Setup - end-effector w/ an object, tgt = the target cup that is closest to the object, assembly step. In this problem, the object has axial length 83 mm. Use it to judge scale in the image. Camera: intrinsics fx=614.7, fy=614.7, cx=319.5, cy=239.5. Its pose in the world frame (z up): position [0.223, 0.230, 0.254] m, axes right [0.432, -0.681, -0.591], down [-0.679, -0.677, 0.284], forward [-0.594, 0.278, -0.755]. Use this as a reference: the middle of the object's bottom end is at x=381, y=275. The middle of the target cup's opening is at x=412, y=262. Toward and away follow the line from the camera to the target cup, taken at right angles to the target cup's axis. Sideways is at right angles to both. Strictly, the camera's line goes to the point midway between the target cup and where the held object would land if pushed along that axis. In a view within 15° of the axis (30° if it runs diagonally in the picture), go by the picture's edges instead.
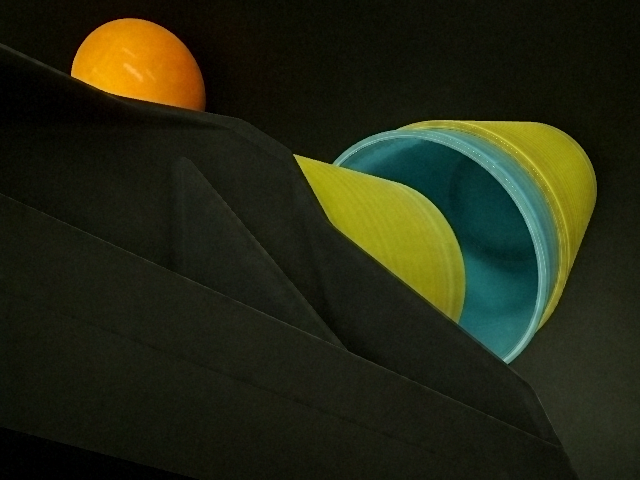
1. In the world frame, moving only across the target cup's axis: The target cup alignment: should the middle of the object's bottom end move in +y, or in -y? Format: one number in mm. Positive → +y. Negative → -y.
-3.3
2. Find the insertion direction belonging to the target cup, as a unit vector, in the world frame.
[0.00, 0.00, -1.00]
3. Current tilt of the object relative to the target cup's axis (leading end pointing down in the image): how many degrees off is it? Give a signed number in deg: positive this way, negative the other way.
+12
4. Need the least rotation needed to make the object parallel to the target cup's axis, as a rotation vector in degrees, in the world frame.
[10, -8, 0]
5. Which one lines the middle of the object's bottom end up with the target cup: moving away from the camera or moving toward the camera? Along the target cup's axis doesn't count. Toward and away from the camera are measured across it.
toward
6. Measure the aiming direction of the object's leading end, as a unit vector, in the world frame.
[-0.13, -0.18, -0.98]
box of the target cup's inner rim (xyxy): [314, 138, 537, 377]
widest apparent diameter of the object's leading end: 189 px
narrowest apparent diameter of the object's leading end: 156 px
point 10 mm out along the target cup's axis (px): x=396, y=273
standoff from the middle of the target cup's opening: 9.6 mm
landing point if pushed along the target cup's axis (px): x=397, y=264
